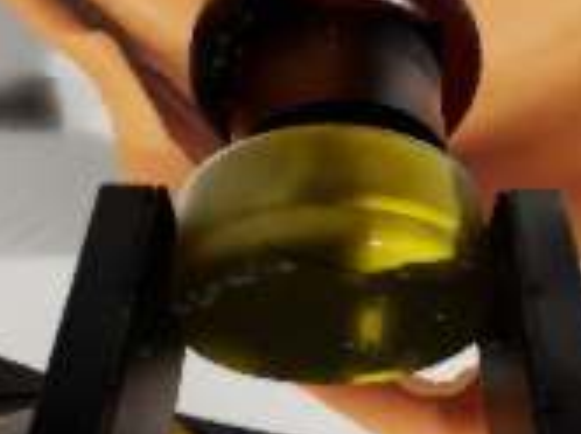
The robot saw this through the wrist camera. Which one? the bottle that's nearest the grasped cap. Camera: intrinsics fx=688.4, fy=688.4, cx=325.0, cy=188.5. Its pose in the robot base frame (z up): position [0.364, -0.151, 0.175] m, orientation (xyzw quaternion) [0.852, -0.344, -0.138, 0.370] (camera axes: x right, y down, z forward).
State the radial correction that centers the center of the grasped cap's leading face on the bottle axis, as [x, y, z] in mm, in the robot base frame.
[-0.4, -3.2, 0.0]
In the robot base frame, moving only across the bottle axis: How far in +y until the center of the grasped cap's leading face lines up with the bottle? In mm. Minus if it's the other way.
-3.2
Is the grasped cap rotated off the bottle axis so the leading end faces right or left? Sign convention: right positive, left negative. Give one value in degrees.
1
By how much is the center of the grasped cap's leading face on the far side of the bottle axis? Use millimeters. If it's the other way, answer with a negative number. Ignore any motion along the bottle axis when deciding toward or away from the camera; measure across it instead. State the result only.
-2.7
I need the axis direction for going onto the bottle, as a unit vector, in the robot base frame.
[0.00, 0.00, -1.00]
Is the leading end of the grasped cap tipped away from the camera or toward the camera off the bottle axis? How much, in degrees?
7 degrees toward
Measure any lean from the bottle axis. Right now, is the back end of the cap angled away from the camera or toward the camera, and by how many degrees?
Away from the camera, 7 degrees
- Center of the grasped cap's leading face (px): (329, 224)
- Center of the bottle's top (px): (340, 187)
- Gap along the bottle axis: 9.4 mm
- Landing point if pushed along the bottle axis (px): (327, 174)
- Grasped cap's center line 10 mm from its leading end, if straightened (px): (331, 286)
